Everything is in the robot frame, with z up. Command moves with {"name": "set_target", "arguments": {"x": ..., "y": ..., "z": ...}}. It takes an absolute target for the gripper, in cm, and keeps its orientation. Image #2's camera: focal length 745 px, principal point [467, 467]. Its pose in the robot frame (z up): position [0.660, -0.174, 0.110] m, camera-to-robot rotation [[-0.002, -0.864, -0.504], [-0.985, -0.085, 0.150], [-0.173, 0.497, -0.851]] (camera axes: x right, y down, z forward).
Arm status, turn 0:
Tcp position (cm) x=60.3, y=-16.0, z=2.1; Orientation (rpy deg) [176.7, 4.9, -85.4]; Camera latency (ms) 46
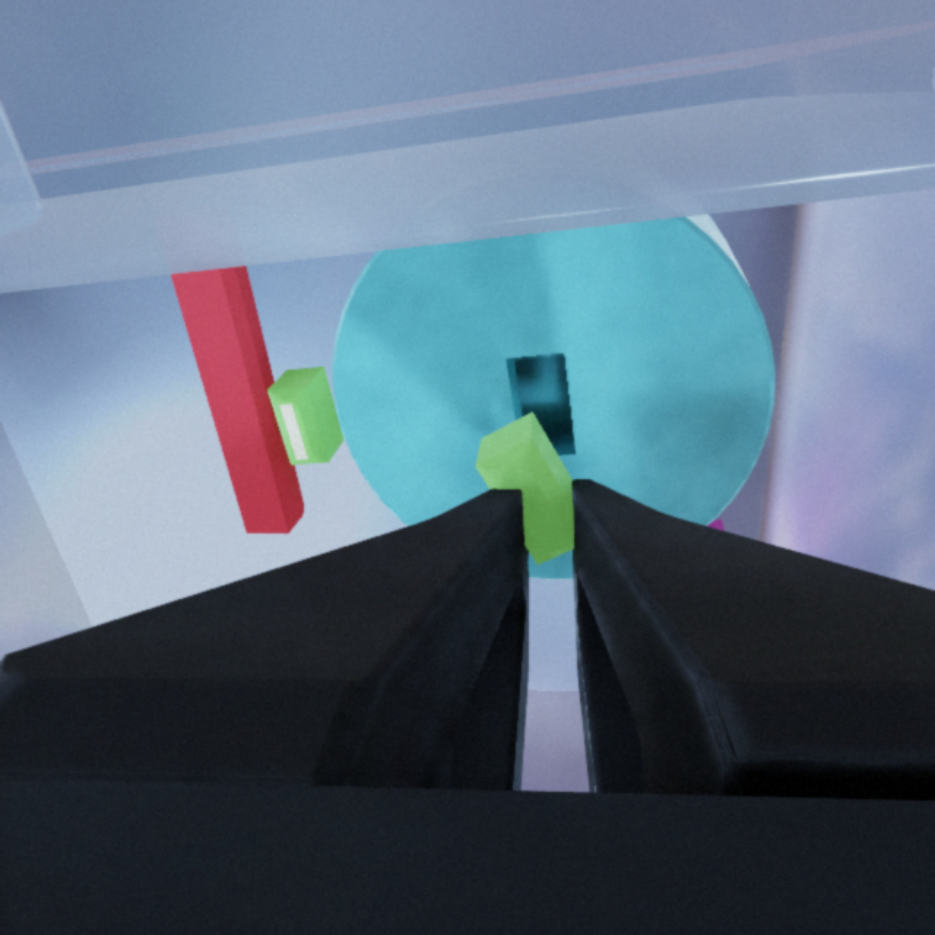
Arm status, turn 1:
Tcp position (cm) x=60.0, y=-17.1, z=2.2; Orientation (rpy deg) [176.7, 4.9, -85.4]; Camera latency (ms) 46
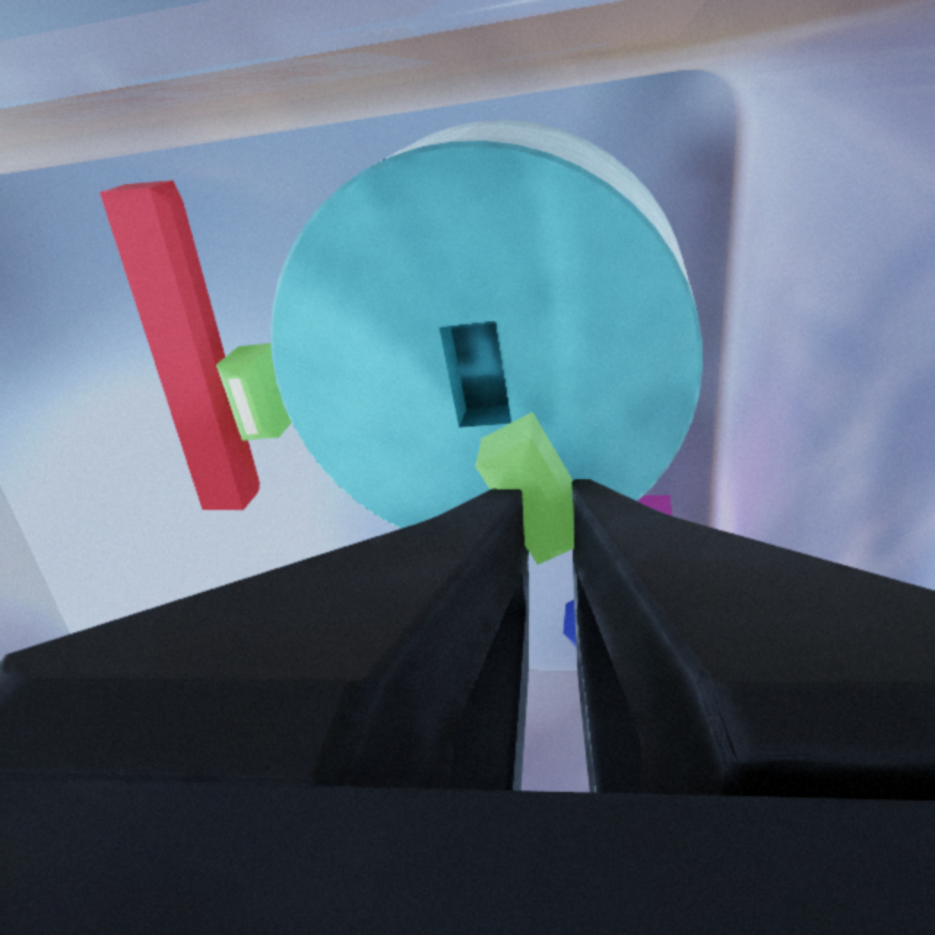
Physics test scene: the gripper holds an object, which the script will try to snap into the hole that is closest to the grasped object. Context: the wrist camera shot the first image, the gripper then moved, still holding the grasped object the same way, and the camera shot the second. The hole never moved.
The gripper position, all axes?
x=60.0, y=-17.1, z=2.2
